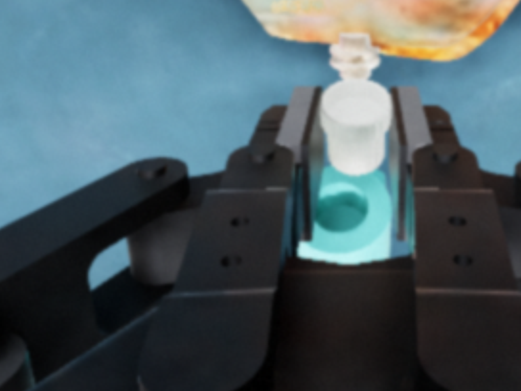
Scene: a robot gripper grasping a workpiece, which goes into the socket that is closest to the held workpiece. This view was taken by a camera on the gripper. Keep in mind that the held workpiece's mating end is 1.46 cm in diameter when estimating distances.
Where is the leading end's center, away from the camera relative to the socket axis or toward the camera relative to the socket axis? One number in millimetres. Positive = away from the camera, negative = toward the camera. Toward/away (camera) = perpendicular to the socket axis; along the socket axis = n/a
8.3
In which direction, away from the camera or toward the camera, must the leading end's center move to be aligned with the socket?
Toward
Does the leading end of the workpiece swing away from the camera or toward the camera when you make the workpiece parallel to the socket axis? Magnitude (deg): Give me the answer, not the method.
5 degrees away
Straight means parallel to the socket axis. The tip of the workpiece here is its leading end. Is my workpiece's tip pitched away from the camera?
No.
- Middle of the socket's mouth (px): (339, 207)
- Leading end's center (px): (356, 154)
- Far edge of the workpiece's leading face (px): (355, 134)
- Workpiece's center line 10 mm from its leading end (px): (356, 127)
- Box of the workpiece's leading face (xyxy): [328, 134, 384, 176]
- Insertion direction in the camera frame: [-0.02, 0.67, 0.74]
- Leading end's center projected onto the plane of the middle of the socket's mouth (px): (356, 179)
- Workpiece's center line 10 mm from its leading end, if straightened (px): (355, 130)
